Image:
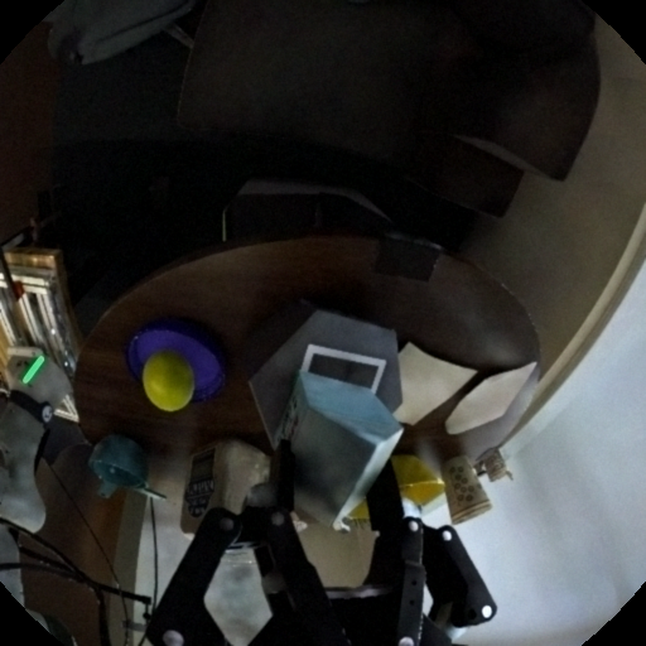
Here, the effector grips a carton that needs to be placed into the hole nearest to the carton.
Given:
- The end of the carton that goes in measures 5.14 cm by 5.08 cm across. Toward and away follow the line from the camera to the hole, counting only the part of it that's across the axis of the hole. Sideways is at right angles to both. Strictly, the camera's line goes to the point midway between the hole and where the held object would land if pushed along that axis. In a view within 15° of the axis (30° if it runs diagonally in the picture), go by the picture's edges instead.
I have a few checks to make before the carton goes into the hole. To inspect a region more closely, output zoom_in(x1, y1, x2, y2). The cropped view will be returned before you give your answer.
zoom_in(240, 300, 460, 520)
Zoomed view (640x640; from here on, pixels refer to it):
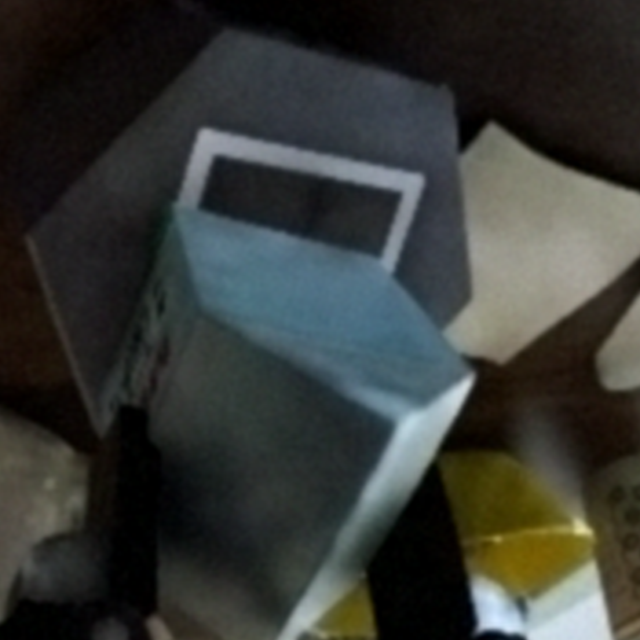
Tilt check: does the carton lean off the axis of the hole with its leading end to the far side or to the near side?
Far side
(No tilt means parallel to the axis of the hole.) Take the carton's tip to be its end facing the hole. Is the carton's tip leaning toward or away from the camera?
It's leaning away from the camera.
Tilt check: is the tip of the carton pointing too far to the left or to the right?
right
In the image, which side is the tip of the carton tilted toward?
Right
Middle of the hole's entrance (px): [280, 277]
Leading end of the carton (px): [238, 330]
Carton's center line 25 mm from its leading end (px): [259, 387]
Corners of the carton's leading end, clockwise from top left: [168, 197], [378, 256], [298, 440], [99, 397]
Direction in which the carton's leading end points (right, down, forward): [-0.17, -0.16, 0.97]
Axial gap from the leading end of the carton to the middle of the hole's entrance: 7.1 mm
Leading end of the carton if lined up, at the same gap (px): [293, 290]
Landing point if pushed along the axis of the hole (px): [227, 316]
